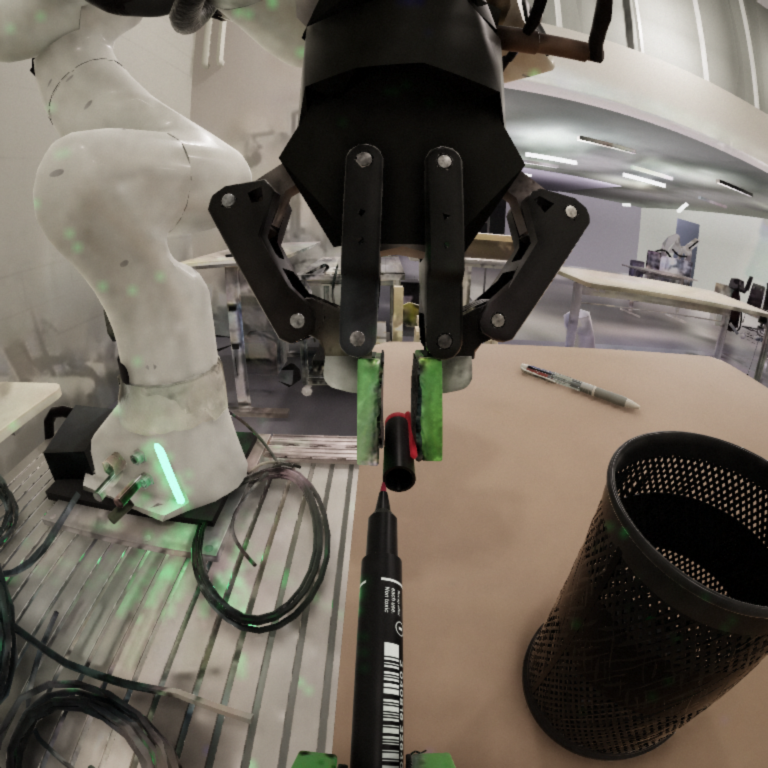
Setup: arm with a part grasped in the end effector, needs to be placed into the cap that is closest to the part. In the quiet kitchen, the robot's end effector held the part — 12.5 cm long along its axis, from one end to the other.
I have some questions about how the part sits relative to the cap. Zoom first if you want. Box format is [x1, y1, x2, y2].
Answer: [340, 430, 440, 530]
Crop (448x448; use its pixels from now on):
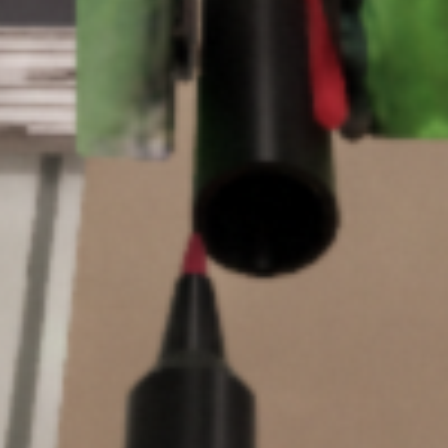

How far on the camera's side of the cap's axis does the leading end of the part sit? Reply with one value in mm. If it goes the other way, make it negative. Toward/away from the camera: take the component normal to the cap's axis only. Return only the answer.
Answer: 0

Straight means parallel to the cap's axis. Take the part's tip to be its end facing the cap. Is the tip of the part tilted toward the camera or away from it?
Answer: toward

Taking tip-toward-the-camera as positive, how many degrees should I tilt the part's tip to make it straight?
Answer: -7 degrees

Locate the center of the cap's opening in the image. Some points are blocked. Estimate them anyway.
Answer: (265, 221)

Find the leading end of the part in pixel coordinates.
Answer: (195, 234)

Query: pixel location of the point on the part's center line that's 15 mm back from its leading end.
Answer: (191, 395)

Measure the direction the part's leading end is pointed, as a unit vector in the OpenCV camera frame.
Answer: [0.01, -0.52, 0.86]

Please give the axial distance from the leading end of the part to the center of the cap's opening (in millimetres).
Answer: 2 mm

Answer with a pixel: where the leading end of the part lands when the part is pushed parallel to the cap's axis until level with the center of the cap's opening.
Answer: (195, 216)
